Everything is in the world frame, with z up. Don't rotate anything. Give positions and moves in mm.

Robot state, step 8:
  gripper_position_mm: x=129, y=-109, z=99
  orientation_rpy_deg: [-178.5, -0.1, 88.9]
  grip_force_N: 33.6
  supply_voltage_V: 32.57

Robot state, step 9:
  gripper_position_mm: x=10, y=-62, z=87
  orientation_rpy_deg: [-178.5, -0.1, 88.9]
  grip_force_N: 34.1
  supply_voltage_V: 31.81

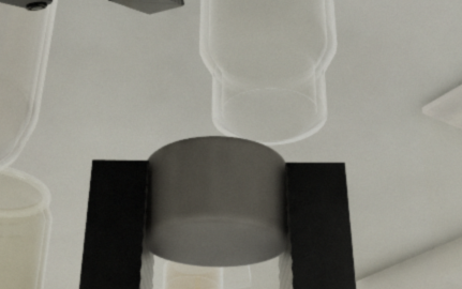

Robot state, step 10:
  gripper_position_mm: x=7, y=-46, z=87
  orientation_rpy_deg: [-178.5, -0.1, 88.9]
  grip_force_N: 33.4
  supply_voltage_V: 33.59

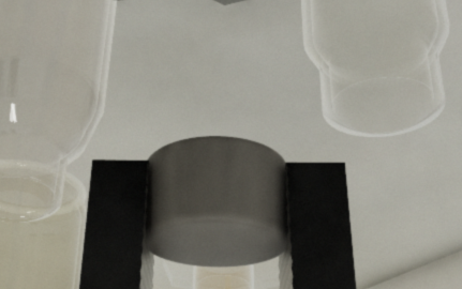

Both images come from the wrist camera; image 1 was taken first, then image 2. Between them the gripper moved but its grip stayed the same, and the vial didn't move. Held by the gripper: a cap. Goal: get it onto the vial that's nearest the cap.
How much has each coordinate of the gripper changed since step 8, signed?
x=-122, y=63, z=-12
